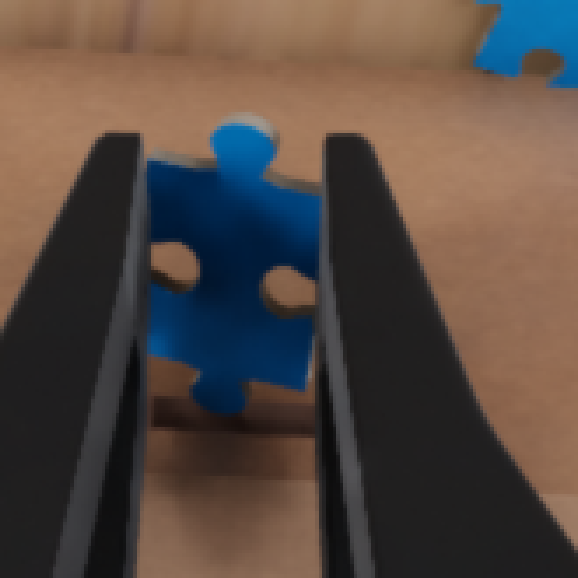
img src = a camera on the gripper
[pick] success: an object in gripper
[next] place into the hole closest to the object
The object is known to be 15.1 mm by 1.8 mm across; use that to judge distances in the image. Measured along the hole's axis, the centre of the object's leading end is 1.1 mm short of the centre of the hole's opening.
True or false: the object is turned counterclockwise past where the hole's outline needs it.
False
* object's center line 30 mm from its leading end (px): (247, 119)
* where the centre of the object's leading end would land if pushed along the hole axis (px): (218, 416)
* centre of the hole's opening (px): (248, 417)
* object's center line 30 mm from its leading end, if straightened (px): (240, 125)
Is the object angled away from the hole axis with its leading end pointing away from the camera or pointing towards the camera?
towards
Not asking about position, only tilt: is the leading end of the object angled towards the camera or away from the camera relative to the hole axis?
towards
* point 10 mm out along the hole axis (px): (256, 334)
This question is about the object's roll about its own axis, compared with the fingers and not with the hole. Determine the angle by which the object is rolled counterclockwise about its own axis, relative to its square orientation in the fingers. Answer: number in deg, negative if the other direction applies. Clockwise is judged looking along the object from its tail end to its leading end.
-14
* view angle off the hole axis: 45°
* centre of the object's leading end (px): (219, 407)
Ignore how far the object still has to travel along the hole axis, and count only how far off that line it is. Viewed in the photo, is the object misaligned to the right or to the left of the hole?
Left
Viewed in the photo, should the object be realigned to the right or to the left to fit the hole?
Right
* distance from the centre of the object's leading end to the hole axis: 2.7 mm
